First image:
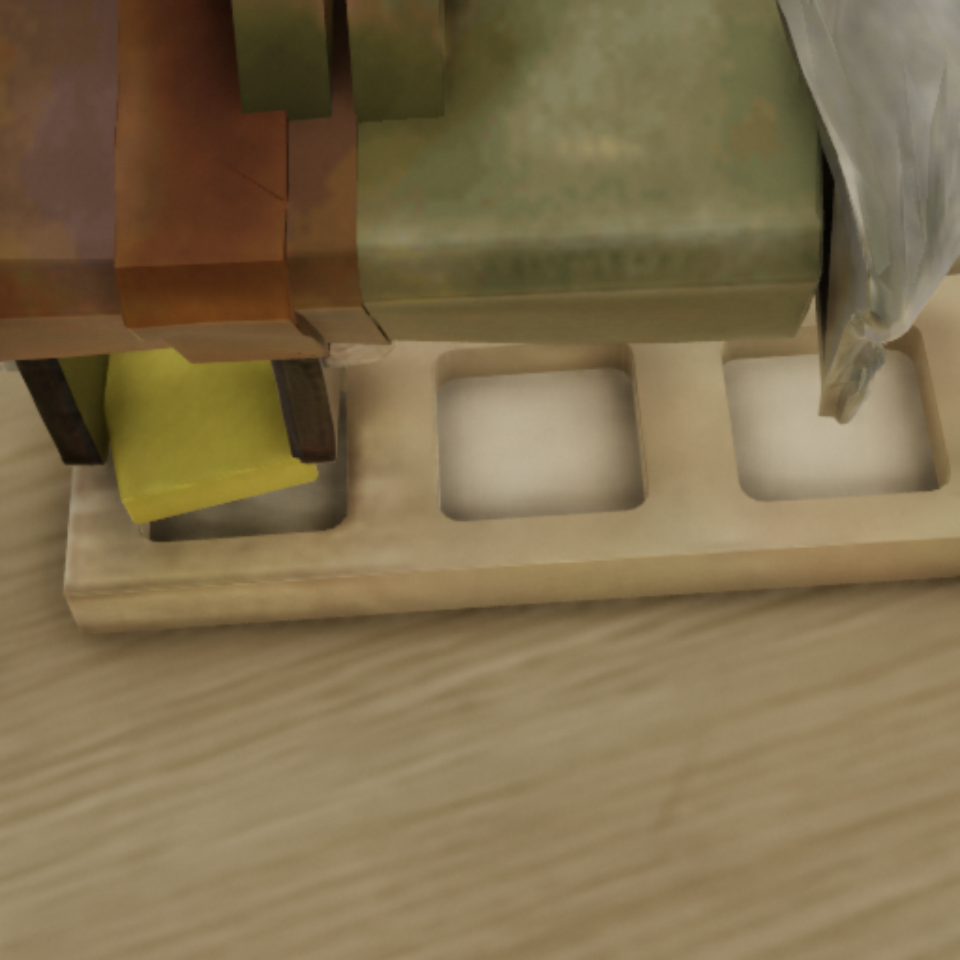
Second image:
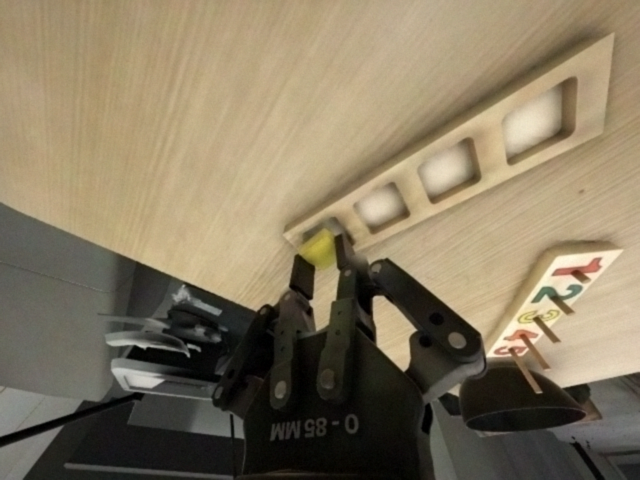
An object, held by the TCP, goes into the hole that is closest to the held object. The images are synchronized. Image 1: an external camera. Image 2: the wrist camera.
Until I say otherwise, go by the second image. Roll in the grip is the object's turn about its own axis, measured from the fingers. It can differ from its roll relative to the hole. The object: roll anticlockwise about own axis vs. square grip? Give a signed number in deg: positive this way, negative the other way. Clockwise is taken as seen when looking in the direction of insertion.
13.8
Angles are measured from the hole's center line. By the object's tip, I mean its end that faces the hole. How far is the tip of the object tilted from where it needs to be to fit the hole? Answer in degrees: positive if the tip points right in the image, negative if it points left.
-3.9°
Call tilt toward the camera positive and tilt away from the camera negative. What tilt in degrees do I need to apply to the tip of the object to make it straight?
-7.6°
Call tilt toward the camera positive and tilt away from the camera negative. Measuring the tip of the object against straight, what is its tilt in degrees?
+7.6°
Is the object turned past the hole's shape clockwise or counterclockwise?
counterclockwise
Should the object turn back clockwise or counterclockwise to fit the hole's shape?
clockwise
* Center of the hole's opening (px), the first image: (244, 446)
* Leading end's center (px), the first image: (211, 427)
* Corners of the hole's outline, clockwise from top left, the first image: (145, 368), (345, 355), (348, 529), (136, 543)
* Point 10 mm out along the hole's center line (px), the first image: (235, 414)
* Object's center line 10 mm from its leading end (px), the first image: (200, 401)
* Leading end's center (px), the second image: (323, 245)
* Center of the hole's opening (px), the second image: (328, 239)
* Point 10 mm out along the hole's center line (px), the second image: (328, 247)
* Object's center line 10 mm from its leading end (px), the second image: (324, 254)
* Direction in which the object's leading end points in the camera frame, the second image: [-0.05, -0.71, 0.71]
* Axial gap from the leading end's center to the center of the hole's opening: 5.6 mm
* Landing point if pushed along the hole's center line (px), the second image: (323, 241)
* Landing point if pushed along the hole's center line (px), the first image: (216, 445)
